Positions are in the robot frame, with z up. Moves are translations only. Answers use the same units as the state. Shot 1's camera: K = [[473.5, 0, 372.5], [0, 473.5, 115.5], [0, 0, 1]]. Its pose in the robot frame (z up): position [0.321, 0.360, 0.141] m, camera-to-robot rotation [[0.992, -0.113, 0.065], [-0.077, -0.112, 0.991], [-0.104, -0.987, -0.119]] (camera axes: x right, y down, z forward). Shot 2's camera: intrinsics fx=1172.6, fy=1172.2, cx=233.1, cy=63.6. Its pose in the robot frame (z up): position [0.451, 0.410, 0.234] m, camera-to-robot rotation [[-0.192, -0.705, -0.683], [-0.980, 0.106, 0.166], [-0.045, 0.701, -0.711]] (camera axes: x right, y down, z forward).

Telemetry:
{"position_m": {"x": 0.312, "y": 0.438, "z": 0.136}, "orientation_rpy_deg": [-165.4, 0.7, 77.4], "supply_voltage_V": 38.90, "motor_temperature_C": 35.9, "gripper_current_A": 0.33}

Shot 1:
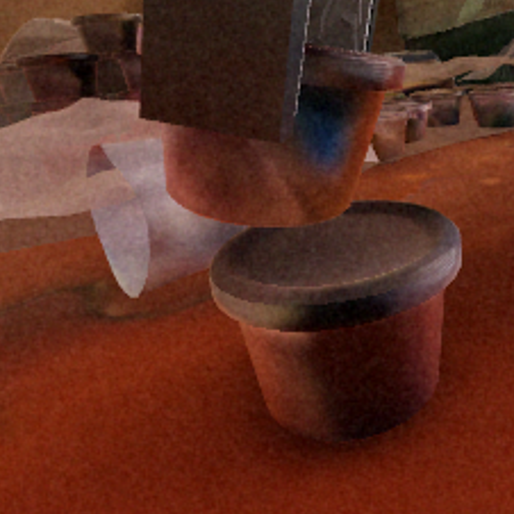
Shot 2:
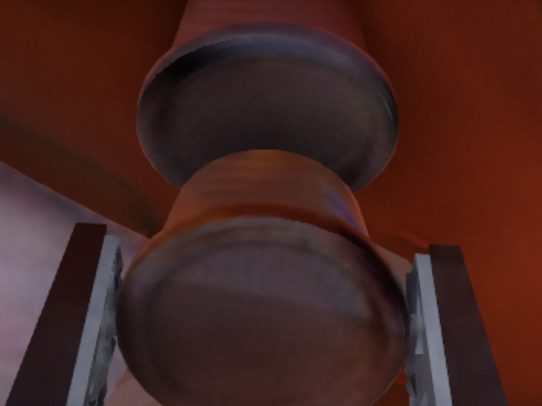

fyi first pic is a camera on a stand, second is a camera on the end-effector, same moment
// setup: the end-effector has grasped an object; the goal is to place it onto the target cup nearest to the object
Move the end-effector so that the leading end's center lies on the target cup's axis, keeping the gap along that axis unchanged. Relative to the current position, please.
{"x": 0.011, "y": -0.002, "z": 0.000}
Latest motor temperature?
35.9 C
